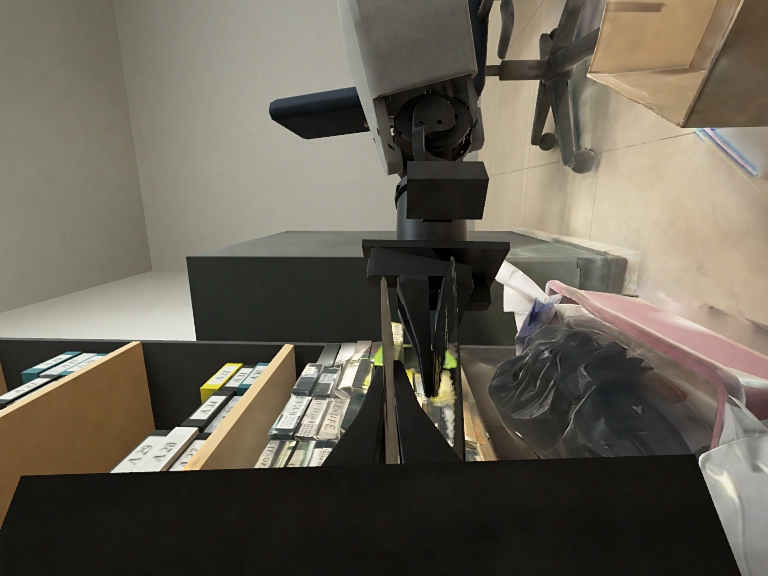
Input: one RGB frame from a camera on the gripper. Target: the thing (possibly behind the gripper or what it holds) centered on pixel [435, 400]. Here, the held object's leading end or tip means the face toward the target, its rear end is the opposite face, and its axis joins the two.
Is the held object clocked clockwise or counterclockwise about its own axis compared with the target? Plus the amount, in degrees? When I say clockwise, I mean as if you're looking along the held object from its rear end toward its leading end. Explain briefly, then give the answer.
Across its leading end, its midline runs from [392, 323] to [398, 471]
Matched to the target, that would run from [392, 327] to [398, 472]
So it's rolled about 13° clockwise
Answer: 13° clockwise
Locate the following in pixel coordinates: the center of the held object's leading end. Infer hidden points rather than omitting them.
[395, 393]
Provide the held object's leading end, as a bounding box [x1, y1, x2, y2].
[387, 278, 399, 524]
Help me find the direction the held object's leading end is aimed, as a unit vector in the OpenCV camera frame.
[1.00, -0.05, -0.03]
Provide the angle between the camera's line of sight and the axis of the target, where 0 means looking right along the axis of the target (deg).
85
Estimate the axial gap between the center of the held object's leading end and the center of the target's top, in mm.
23.4
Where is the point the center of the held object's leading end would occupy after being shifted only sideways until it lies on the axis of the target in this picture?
[394, 399]
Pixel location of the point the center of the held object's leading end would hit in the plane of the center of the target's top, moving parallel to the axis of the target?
[433, 394]
